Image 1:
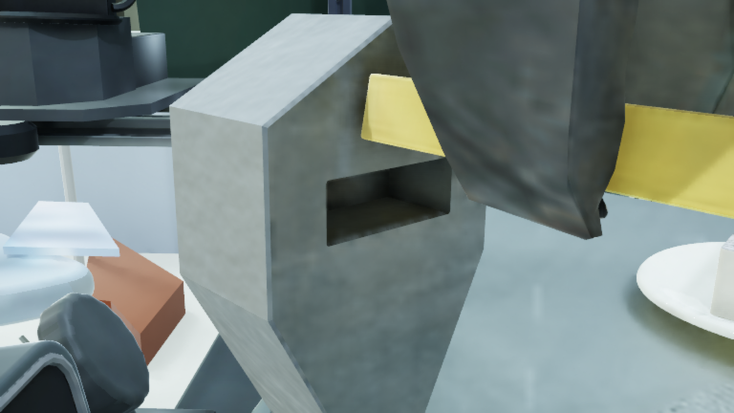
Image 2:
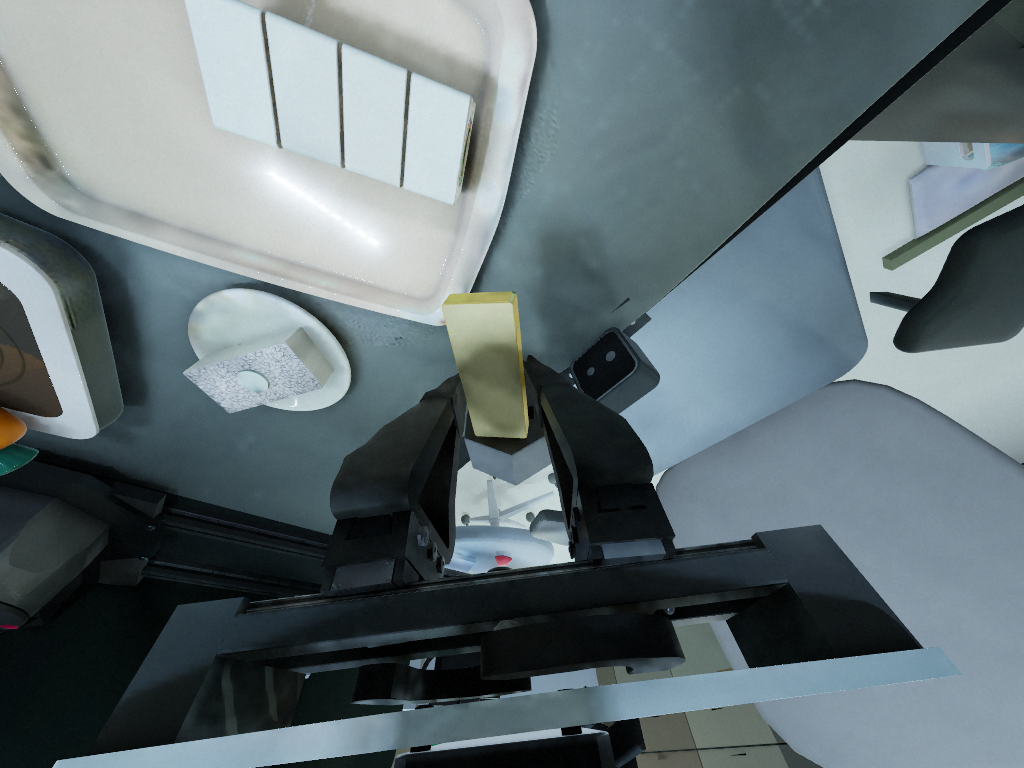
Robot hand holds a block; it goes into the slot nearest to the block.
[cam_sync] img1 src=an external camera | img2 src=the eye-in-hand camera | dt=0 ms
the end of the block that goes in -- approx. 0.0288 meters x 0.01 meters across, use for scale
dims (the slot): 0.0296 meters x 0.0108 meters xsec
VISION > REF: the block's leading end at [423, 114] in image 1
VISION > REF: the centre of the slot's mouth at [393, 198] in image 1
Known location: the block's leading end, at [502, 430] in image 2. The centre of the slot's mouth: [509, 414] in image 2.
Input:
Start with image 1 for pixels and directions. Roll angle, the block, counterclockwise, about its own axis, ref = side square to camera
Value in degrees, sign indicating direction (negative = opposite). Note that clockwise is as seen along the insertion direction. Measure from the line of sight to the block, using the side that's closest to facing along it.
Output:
1

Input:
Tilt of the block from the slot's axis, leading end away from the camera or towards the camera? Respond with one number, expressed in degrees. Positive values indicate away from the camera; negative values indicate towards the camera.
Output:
0

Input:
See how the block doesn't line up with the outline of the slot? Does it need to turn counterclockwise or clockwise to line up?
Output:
counterclockwise

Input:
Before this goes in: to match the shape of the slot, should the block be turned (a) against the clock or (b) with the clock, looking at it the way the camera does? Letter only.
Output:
a
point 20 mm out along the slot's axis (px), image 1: [487, 224]
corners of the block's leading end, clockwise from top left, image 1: [365, 72], [481, 94], [472, 149], [356, 137]
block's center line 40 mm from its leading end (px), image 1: [653, 152]
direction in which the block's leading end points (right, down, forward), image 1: [-0.68, -0.21, 0.71]
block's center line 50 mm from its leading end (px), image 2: [489, 355]
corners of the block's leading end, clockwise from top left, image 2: [479, 423], [529, 425], [527, 438], [475, 436]
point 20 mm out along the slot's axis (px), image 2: [505, 389]
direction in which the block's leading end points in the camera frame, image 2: [0.10, 0.77, 0.63]
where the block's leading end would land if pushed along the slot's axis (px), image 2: [502, 433]
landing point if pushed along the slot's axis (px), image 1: [413, 112]
